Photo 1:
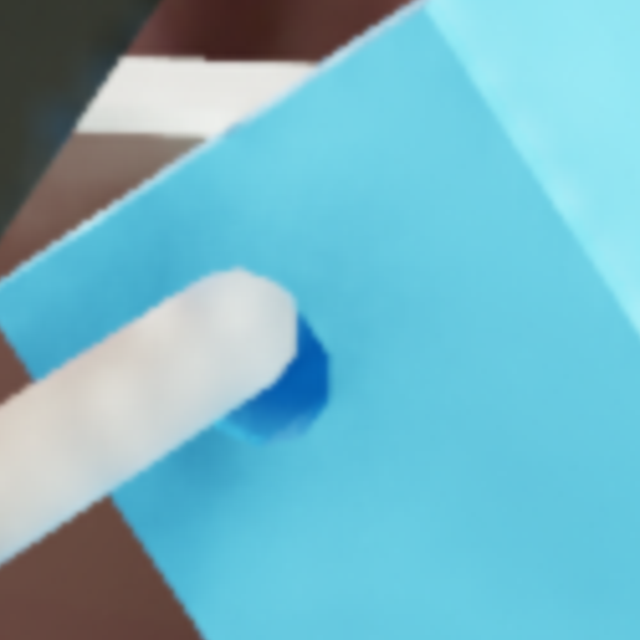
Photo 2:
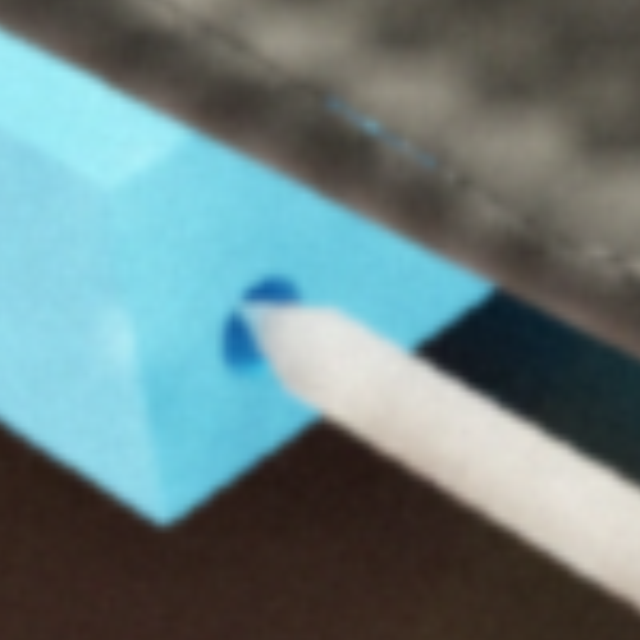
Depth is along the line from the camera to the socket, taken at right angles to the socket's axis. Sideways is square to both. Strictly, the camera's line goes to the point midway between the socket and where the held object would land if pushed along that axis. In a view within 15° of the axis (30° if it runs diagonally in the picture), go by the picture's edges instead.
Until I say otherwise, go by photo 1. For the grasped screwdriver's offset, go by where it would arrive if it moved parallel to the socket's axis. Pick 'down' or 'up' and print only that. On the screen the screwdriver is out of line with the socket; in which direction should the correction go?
down
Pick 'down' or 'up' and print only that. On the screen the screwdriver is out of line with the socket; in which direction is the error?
up
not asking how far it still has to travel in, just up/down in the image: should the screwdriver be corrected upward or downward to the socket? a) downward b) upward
a
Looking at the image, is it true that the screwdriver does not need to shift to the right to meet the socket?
Yes
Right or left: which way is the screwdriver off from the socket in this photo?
It's off to the right.
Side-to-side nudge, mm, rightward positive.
-1.4 mm
